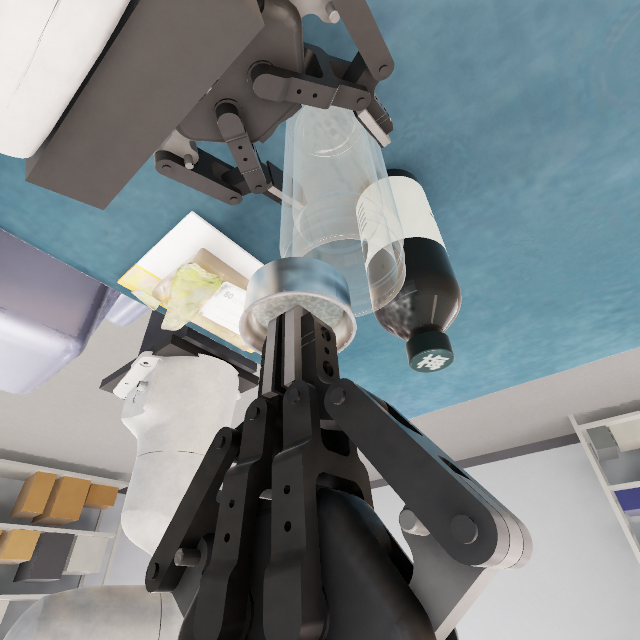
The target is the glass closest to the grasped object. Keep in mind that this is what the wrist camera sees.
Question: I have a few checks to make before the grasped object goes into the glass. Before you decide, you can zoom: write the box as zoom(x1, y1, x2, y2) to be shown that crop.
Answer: zoom(140, 80, 450, 390)
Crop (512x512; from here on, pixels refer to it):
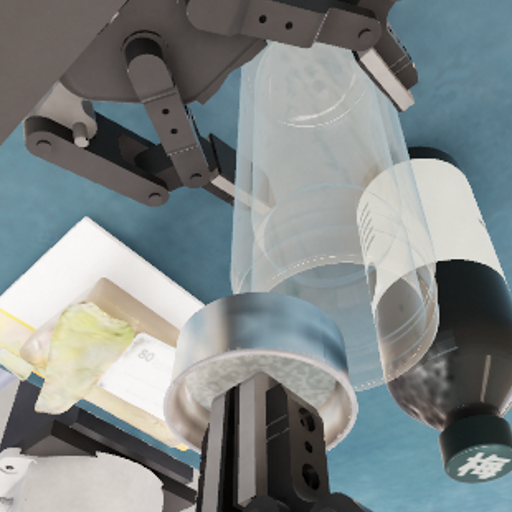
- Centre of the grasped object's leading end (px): (261, 354)
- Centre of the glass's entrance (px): (338, 333)
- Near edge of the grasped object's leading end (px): (253, 291)
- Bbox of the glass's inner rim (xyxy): [249, 264, 426, 388]
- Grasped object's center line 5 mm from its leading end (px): (261, 367)
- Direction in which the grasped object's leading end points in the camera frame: [-0.03, -0.79, 0.61]
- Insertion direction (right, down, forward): [-0.04, -0.79, 0.61]
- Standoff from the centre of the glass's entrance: 13.0 mm
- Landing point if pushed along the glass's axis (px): (261, 321)
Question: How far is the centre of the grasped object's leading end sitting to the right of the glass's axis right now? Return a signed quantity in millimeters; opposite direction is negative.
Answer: -22.9
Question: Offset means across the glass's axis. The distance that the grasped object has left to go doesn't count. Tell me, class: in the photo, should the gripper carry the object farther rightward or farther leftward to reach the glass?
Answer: It should carry it farther rightward.
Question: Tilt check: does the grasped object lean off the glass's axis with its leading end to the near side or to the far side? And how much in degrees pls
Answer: 0 degrees
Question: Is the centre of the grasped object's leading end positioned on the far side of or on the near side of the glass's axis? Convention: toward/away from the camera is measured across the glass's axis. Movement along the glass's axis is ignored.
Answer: Near side
